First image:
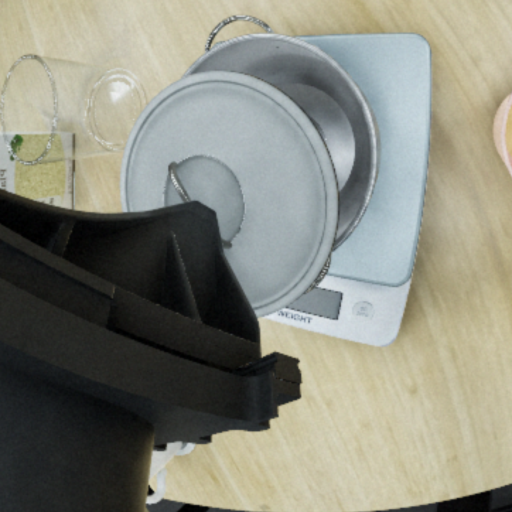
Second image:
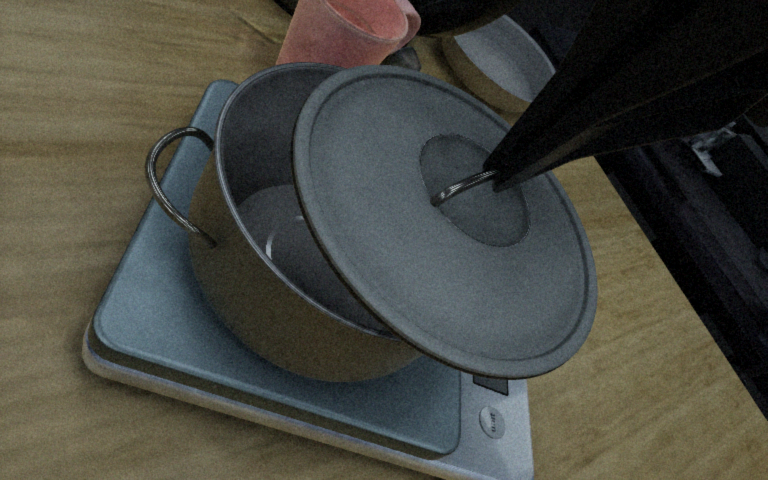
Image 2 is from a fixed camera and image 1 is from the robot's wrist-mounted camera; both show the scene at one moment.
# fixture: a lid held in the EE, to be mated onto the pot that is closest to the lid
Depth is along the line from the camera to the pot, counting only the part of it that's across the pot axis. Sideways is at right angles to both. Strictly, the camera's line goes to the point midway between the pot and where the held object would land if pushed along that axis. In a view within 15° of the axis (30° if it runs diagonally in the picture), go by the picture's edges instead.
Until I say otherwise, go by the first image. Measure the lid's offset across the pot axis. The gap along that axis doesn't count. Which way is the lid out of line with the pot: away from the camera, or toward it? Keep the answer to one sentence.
It is out of line away from the camera.

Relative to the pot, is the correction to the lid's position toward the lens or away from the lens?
Toward the lens

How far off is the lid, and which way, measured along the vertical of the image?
15.7 mm toward the bottom
